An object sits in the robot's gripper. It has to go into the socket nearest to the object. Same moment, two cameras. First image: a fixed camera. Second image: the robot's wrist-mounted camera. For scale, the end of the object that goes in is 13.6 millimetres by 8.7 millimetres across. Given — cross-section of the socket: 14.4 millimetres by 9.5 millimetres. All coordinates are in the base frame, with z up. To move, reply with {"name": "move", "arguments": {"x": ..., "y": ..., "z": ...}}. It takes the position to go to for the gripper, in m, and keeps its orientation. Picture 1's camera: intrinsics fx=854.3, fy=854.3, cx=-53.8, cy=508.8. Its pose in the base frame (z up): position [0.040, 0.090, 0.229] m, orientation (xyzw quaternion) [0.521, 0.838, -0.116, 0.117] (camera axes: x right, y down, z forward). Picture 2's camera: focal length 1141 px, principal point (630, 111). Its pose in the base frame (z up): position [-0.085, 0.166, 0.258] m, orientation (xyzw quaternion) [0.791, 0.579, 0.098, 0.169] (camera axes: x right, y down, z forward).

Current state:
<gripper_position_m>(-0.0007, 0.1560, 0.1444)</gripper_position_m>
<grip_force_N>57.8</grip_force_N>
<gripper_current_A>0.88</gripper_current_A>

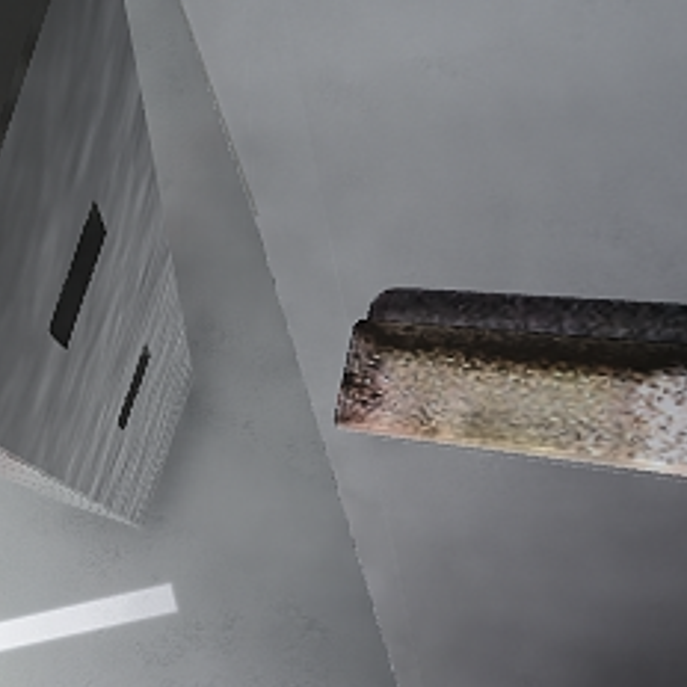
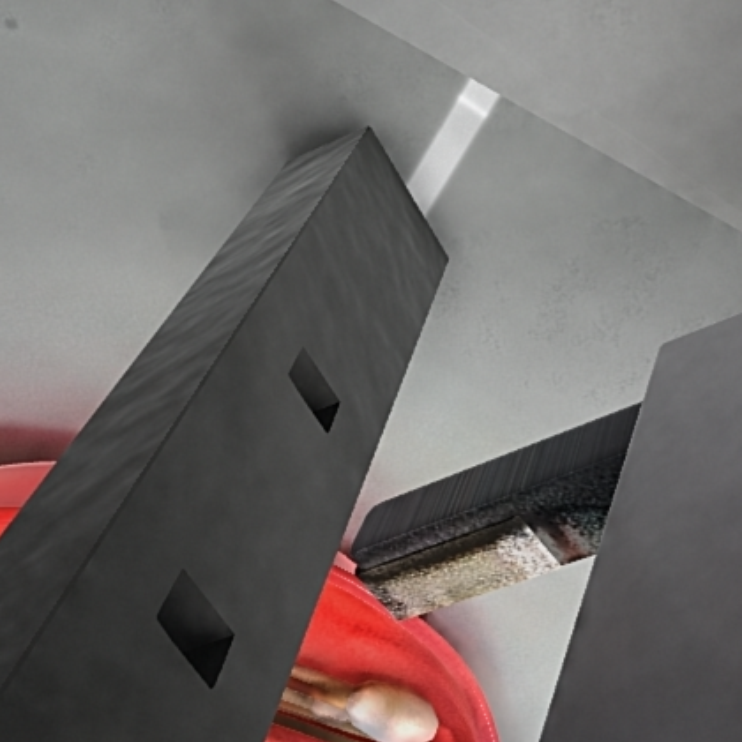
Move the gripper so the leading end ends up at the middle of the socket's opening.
{"name": "move", "arguments": {"x": 0.0013, "y": 0.1275, "z": 0.1458}}

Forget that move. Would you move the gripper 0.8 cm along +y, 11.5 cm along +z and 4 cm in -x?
{"name": "move", "arguments": {"x": -0.0407, "y": 0.1640, "z": 0.2594}}
